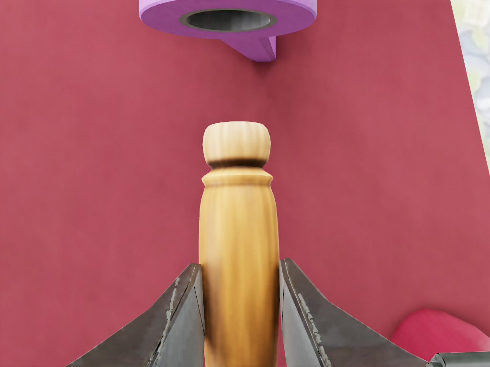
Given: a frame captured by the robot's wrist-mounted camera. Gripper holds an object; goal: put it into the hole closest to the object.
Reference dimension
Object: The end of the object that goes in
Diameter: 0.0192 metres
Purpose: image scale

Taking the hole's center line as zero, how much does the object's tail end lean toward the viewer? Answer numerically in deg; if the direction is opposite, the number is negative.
7
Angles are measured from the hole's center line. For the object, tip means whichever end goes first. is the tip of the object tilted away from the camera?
yes
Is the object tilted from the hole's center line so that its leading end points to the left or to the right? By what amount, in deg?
1° left
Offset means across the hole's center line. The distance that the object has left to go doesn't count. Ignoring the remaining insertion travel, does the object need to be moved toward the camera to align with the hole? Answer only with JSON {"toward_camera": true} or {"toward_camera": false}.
{"toward_camera": false}
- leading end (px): [236, 125]
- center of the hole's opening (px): [228, 21]
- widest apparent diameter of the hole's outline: 84 px
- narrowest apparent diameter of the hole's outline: 21 px
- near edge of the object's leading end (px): [236, 119]
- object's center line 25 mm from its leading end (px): [237, 217]
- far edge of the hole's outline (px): [228, 30]
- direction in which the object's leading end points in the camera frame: [-0.02, -1.00, 0.09]
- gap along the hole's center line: 30.1 mm
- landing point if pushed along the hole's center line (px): [236, 13]
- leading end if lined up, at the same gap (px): [228, 127]
